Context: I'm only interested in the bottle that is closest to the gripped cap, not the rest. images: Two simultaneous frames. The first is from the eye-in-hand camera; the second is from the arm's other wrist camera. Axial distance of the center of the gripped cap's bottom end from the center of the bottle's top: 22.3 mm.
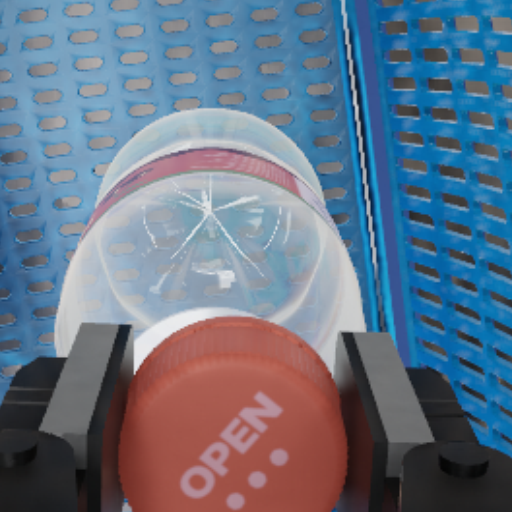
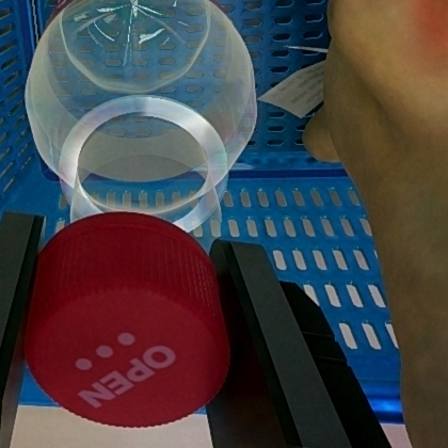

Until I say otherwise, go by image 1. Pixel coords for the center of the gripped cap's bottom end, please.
(233, 419)

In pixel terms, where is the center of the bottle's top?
(212, 409)

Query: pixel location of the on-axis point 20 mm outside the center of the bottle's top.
(212, 464)

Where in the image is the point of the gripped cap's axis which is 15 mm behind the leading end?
(233, 465)

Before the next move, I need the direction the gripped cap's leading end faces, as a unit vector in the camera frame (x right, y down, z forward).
[-0.05, -0.21, 0.98]

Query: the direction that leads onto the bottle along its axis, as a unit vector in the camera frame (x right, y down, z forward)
[-0.07, -0.23, 0.97]

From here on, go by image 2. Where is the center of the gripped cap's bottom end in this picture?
(123, 285)

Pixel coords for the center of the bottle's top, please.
(141, 175)

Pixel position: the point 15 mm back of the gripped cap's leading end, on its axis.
(124, 364)

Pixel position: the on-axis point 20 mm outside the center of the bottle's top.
(145, 240)

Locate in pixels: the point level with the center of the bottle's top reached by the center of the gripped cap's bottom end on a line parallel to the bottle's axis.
(123, 206)

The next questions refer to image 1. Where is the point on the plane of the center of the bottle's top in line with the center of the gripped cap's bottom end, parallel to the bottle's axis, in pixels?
(230, 362)

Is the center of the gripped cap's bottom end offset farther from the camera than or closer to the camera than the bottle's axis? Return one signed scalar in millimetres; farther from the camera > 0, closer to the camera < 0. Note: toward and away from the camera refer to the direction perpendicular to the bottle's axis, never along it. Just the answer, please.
-7.5

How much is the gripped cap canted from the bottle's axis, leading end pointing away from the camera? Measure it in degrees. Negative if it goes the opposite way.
1

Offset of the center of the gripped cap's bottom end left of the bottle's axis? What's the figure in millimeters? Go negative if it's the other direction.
-2.9

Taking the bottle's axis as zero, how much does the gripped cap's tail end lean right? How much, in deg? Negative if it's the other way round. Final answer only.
-1

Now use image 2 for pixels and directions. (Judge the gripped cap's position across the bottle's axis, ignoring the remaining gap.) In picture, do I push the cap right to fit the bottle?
Yes
